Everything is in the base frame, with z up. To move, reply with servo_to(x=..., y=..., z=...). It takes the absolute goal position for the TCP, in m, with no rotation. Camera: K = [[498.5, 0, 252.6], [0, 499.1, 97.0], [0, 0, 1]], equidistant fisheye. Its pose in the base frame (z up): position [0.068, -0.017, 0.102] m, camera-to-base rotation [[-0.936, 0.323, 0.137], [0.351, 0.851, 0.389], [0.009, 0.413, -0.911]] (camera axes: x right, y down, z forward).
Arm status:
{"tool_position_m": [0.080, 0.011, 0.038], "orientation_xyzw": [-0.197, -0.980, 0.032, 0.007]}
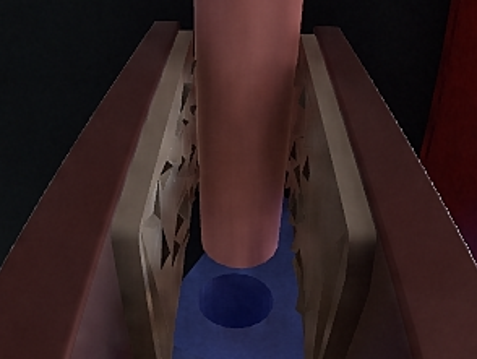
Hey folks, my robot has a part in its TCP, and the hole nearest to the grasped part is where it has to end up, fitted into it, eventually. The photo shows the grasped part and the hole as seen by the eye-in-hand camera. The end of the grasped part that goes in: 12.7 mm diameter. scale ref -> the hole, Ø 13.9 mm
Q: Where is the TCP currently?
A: [0.080, 0.011, 0.038]

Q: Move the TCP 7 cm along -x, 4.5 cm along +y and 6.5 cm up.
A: servo_to(x=0.010, y=0.056, z=0.103)

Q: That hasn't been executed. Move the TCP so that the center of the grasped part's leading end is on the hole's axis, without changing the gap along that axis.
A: servo_to(x=0.080, y=0.011, z=0.037)
